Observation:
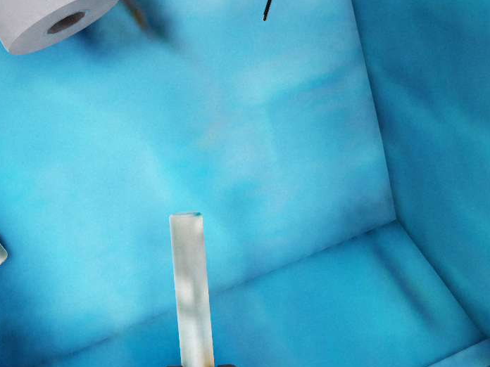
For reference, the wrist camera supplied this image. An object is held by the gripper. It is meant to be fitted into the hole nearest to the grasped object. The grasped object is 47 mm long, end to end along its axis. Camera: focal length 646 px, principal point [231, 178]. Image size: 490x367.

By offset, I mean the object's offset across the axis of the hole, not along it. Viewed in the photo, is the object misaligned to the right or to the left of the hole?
Right
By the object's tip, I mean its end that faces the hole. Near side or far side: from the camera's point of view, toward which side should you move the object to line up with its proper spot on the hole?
Near side
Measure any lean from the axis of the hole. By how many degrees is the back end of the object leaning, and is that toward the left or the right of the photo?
26°, toward the left.
